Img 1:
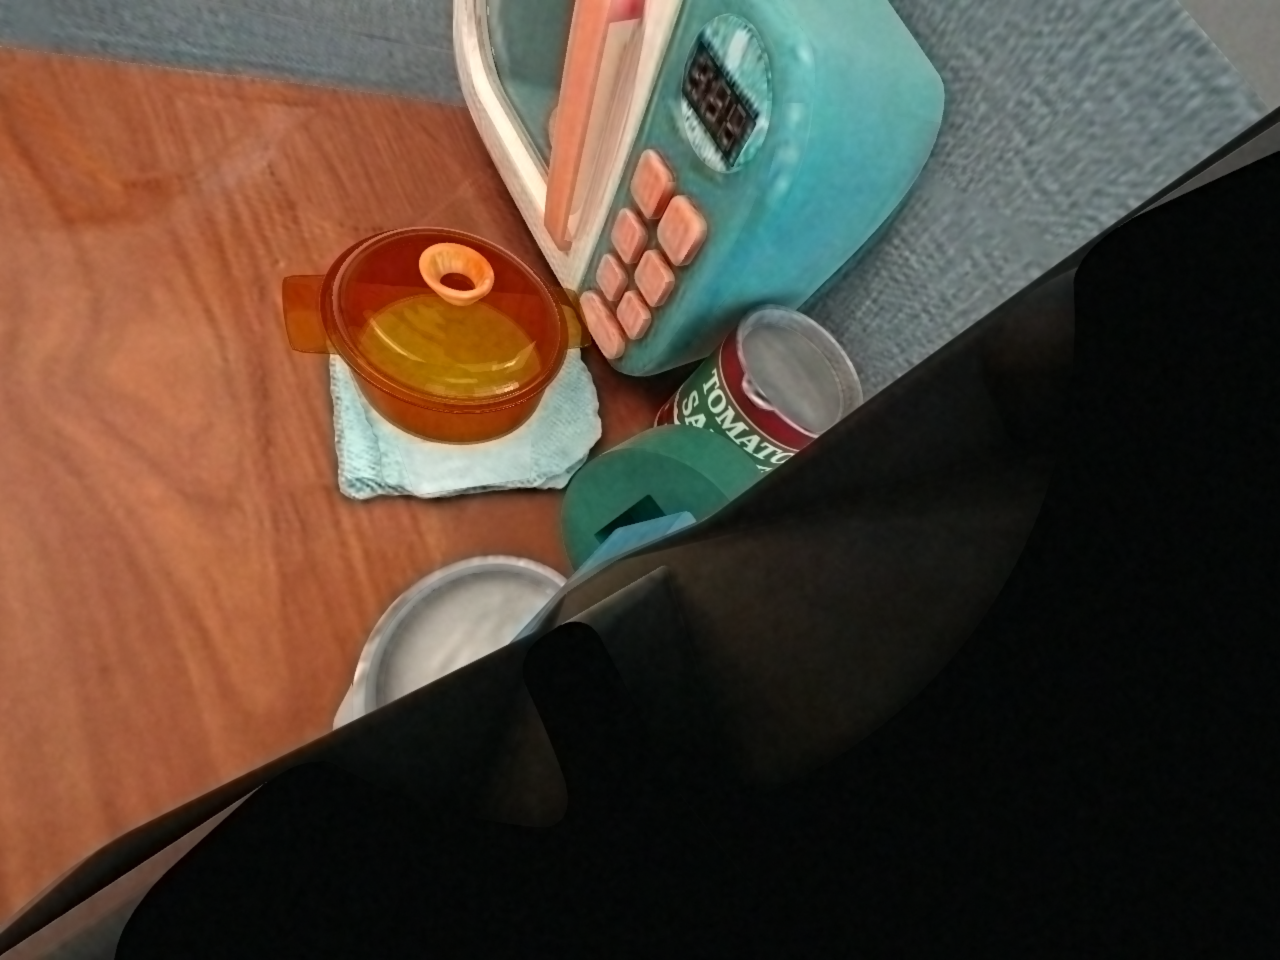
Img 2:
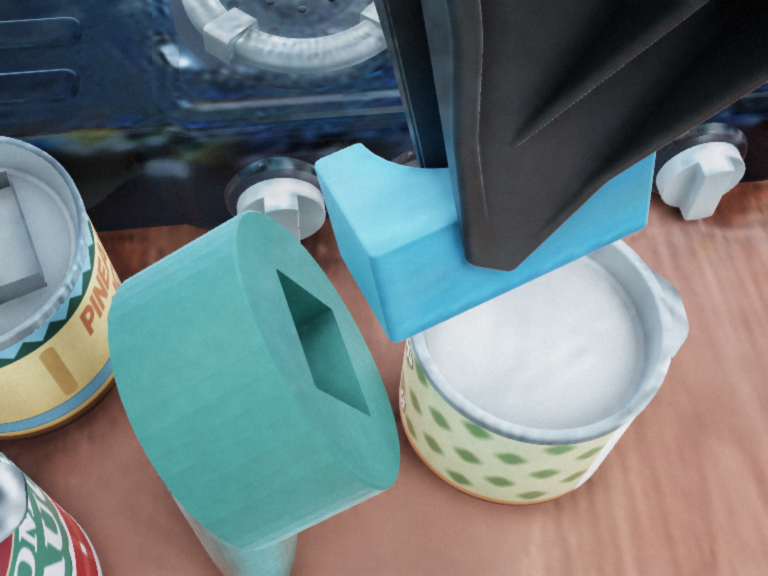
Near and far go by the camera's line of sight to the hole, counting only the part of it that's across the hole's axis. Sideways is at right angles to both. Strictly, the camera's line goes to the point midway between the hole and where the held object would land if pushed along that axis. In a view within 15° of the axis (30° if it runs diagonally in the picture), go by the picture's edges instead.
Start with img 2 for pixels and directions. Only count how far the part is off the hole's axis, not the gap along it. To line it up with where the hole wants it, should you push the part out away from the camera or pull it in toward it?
Push out
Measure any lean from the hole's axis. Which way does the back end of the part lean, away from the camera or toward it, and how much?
Away from the camera, 20 degrees.
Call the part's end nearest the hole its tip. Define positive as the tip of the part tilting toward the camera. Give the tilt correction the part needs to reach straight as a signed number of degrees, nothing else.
-20
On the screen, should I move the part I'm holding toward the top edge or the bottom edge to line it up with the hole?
bottom
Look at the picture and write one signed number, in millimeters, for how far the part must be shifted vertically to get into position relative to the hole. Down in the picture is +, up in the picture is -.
+14.3 mm
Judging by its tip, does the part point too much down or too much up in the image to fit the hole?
up
